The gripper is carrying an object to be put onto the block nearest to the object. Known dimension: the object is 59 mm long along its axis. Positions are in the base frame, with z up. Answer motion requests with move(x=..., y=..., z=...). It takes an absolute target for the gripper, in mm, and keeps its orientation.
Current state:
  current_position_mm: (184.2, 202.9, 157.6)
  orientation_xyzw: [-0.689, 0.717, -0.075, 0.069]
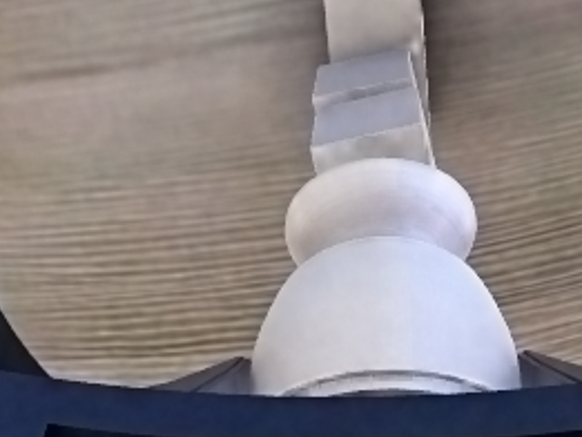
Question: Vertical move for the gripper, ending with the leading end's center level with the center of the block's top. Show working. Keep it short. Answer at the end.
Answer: Now at (184.2, 202.9, 157.6)
Move by (0.0, 0.0, -34.3)
x: 184.2 + 0.0 = 184.2
y: 202.9 + 0.0 = 202.9
z: 157.6 - 34.3 = 123.3
=> move(x=184.2, y=202.9, z=123.3)
